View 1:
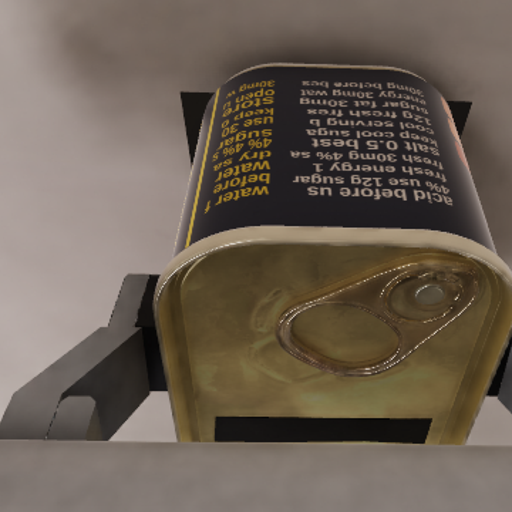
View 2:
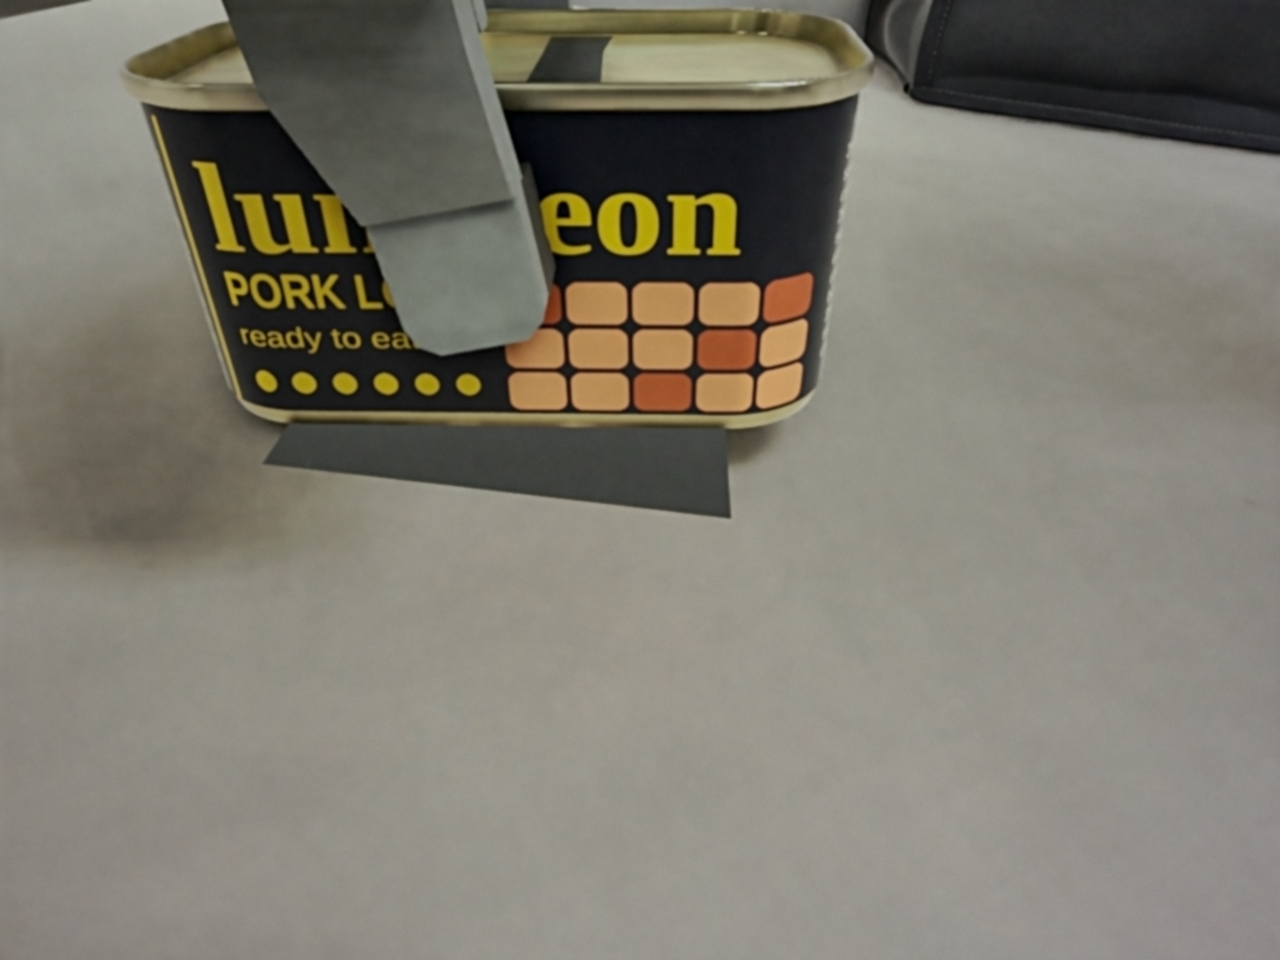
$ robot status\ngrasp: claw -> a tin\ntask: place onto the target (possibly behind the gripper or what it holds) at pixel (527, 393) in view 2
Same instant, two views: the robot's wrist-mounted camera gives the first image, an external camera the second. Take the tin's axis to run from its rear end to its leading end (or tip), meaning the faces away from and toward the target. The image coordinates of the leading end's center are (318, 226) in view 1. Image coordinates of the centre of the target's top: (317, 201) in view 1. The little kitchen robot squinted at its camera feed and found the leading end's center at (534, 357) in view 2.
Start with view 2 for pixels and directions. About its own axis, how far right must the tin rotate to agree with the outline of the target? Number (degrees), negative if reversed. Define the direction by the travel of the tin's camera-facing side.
-0.3

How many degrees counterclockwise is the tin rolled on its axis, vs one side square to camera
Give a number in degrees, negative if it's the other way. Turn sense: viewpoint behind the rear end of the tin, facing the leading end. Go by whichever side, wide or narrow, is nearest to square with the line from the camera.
-9.4

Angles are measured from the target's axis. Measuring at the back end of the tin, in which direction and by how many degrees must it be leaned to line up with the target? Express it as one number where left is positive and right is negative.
-7.7°

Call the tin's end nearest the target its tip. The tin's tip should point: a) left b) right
a

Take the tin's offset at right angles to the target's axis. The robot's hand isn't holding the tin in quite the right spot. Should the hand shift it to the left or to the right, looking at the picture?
It should shift it to the left.

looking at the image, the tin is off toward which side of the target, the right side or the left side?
the right side

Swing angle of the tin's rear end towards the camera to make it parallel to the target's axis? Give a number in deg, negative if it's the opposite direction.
0.8
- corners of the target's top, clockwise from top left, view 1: (179, 90), (474, 100), (415, 280), (203, 274)
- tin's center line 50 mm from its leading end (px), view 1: (324, 422)
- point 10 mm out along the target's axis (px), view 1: (317, 234)
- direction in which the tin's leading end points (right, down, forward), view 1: [0.00, -0.66, 0.75]
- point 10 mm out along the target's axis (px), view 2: (530, 342)
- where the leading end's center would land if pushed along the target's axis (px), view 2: (531, 393)
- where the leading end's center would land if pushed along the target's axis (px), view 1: (318, 203)
